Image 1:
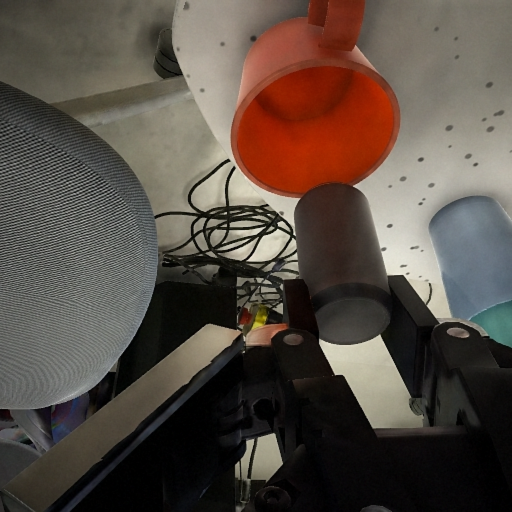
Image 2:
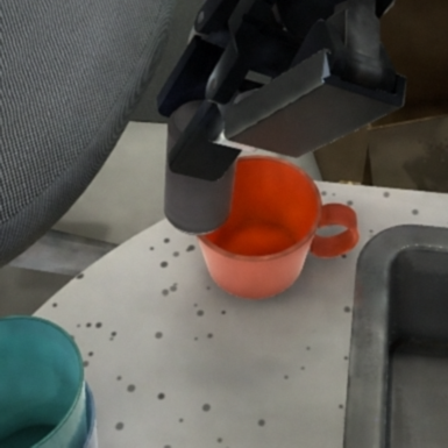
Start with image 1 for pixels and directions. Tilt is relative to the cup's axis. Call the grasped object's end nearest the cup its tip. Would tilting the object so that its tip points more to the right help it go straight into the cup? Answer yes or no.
no
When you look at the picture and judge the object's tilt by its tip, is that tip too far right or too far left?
The tip is too far right.
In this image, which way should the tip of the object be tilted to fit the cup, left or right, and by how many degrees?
Left, 2 degrees
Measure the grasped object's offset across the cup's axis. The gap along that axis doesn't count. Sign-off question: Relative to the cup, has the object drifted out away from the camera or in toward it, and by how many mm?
Out away from the camera, 26.9 mm
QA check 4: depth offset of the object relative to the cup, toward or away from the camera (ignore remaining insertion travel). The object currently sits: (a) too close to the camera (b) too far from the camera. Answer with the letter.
b
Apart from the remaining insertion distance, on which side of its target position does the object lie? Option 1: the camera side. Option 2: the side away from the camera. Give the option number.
2
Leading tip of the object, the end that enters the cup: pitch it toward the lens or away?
Toward the lens
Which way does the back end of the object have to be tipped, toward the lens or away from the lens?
Away from the lens
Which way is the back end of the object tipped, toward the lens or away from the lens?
Toward the lens
